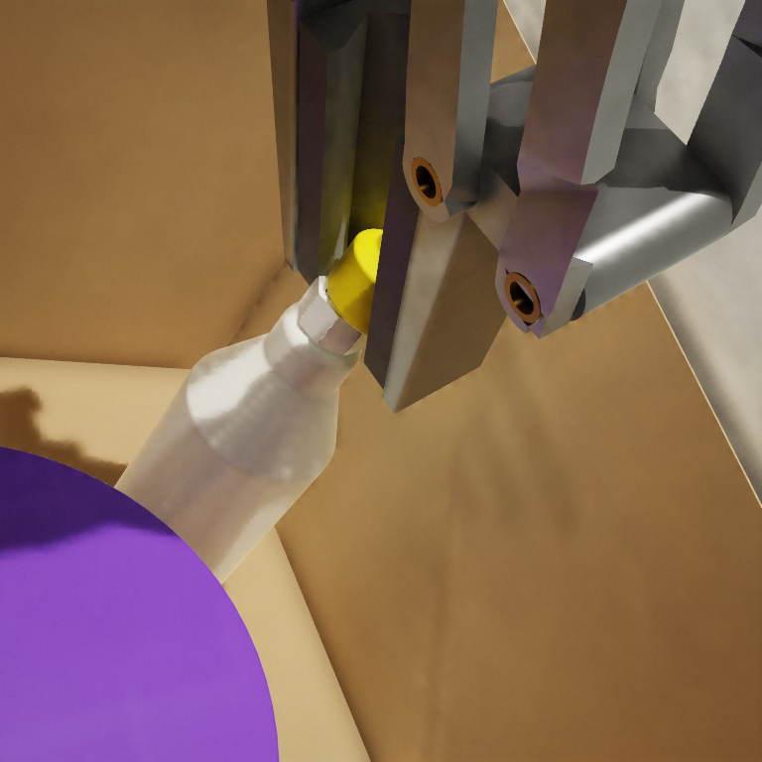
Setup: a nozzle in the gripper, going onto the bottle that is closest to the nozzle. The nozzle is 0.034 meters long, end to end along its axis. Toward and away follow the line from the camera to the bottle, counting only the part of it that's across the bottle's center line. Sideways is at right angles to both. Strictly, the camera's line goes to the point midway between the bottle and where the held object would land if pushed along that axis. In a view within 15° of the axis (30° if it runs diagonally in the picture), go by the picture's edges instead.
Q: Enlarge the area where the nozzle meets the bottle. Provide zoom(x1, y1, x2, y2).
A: zoom(280, 180, 470, 370)
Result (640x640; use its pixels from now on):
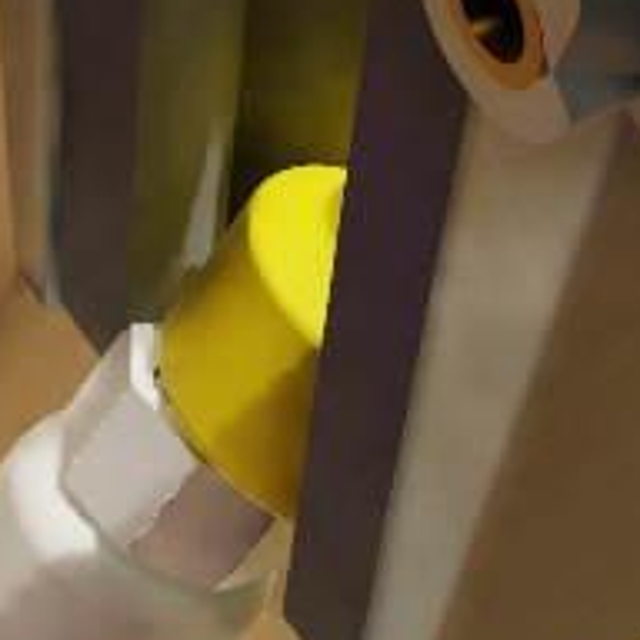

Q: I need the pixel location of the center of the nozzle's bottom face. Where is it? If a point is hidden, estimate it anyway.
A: (302, 424)

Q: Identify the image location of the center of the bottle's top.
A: (241, 398)

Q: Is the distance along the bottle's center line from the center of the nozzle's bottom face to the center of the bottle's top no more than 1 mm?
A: yes

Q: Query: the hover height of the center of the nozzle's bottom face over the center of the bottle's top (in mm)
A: 0.5

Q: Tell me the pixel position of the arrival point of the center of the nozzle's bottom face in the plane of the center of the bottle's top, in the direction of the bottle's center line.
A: (298, 430)

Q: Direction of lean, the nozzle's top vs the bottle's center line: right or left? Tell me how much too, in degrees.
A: 0 deg
